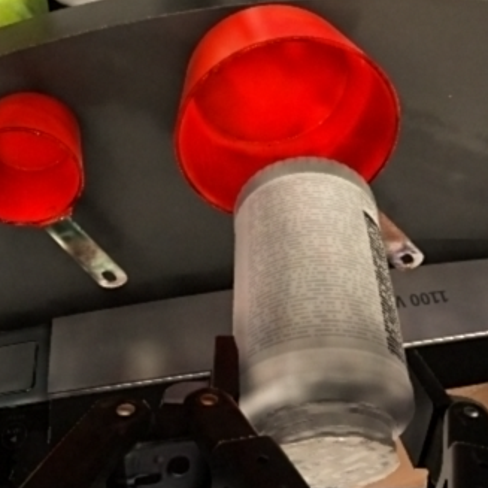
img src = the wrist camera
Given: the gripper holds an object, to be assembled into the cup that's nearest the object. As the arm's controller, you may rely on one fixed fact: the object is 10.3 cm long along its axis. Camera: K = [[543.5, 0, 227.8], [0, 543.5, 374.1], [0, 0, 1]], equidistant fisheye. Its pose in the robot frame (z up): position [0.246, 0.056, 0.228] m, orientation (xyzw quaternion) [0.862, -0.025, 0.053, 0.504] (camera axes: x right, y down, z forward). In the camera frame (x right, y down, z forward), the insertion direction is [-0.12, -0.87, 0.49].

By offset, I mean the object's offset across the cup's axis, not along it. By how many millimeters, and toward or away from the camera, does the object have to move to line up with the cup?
9.8 mm toward the camera.
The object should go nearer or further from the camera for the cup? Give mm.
Nearer, 9.8 mm.
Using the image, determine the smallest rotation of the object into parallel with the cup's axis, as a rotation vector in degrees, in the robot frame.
[1, 8, 0]
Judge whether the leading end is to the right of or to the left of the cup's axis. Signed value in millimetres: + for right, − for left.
-2.9
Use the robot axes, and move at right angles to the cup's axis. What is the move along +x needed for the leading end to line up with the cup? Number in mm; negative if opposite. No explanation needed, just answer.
-0.5
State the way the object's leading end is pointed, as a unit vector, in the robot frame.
[0.14, -0.02, -0.99]
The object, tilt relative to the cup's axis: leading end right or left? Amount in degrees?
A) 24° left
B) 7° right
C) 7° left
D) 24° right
B
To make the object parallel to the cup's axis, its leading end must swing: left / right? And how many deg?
Left, 7°
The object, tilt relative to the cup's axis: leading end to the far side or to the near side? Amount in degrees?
Far side, 4°
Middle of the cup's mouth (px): (290, 140)
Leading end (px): (304, 207)
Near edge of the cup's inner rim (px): (258, 47)
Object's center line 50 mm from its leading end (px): (314, 312)
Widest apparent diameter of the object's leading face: 134 px
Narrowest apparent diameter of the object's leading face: 99 px
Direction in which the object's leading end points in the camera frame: [0.02, -0.86, 0.51]
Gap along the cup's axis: 29.8 mm
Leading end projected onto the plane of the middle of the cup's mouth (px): (289, 159)
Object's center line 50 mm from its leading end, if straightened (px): (335, 314)
